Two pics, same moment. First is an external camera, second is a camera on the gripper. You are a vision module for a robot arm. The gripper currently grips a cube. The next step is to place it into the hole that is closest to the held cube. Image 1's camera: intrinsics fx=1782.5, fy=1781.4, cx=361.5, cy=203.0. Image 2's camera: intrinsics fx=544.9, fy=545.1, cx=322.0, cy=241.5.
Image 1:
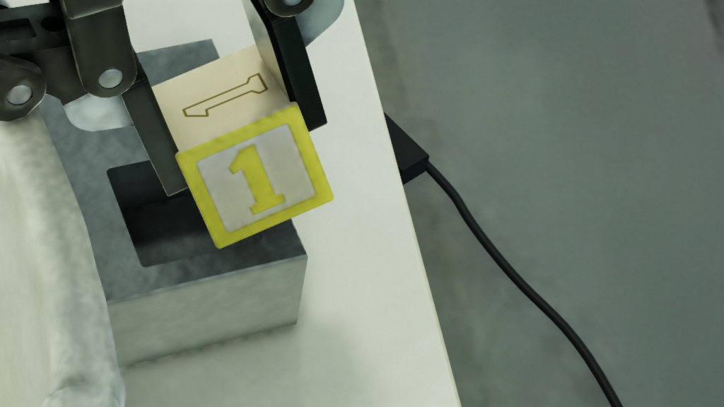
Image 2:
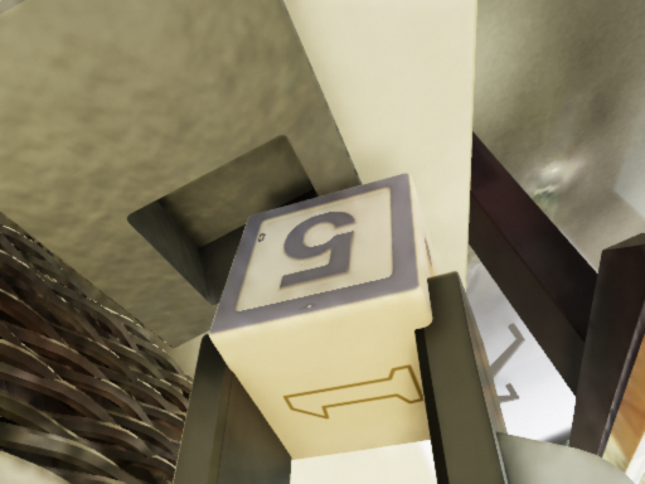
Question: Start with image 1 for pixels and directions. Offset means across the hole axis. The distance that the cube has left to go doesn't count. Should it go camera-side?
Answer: No.
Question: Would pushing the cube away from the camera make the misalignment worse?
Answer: No
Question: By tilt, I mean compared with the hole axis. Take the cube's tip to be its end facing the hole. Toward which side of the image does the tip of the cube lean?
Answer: Right
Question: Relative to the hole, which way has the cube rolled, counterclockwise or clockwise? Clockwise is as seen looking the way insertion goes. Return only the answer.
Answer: clockwise
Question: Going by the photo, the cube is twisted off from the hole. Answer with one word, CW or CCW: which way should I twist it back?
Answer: CCW
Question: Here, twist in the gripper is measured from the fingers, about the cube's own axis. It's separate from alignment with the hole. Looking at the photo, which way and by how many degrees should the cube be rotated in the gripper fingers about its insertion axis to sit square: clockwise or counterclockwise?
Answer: counterclockwise, 2°
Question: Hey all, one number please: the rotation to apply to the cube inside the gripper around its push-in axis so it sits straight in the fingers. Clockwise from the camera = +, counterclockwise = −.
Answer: -2°
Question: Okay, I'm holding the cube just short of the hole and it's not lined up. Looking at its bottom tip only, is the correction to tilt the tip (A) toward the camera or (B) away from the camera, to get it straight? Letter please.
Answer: B
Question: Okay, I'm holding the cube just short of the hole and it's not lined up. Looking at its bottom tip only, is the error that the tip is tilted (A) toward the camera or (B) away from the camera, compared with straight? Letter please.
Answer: A
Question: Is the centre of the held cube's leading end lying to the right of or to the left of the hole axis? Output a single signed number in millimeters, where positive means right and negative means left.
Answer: +18.1
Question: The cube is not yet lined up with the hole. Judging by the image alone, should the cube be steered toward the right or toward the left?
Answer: Toward the left
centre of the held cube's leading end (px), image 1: [260, 190]
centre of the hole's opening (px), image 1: [184, 204]
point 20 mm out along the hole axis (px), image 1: [188, 152]
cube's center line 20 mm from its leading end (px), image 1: [235, 127]
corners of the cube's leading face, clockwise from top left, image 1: [188, 180], [300, 132], [336, 201], [218, 251]
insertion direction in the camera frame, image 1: [-0.12, 0.62, 0.78]
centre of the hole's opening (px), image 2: [244, 230]
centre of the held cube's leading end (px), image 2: [352, 259]
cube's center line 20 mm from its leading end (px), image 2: [348, 335]
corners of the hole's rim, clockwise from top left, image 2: [123, 217], [284, 132], [342, 240], [212, 306]
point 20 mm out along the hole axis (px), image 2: [270, 310]
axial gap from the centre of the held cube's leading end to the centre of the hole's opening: 11.1 mm
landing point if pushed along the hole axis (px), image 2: [333, 221]
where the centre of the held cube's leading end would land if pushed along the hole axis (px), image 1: [257, 218]
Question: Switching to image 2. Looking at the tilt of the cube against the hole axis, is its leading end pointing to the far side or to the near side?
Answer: far side
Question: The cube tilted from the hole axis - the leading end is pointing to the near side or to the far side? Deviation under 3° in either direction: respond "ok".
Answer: far side
